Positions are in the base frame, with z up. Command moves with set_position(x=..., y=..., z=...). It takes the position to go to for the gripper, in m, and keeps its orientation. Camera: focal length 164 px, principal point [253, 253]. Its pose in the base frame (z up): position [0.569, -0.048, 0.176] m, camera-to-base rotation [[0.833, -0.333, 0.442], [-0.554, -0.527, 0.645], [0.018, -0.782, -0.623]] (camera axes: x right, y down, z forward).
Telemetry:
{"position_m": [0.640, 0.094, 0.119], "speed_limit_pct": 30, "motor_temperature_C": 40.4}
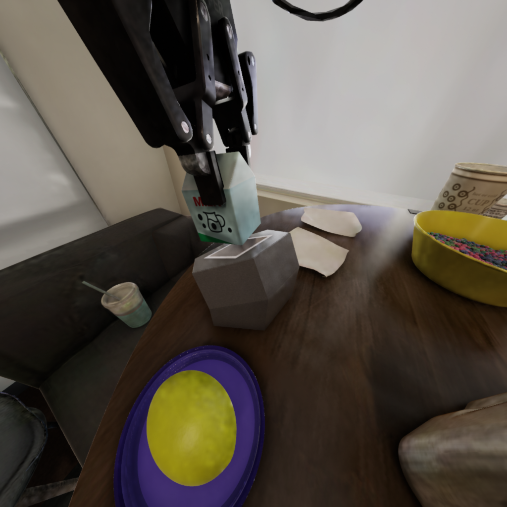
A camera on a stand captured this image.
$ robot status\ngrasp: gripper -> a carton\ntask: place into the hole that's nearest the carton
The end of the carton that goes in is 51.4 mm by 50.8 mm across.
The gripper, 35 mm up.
set_position(x=0.640, y=0.094, z=0.154)
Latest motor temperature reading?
40.4 C
